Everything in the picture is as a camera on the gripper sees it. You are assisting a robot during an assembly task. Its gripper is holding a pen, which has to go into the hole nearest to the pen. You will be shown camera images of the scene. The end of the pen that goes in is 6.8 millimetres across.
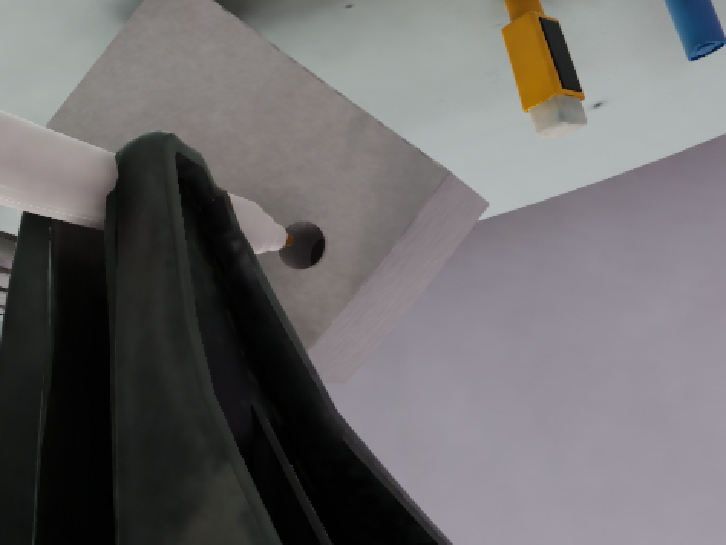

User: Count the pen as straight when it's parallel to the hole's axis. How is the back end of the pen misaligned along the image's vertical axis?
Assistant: Tilted down
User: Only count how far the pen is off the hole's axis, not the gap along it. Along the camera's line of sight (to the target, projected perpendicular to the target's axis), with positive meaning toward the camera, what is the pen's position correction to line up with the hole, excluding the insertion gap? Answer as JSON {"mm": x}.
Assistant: {"mm": -2.3}
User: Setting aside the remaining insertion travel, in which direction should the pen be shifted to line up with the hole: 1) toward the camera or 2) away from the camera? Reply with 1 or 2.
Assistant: 2
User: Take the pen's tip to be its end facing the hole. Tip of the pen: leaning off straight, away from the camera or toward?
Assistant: Away
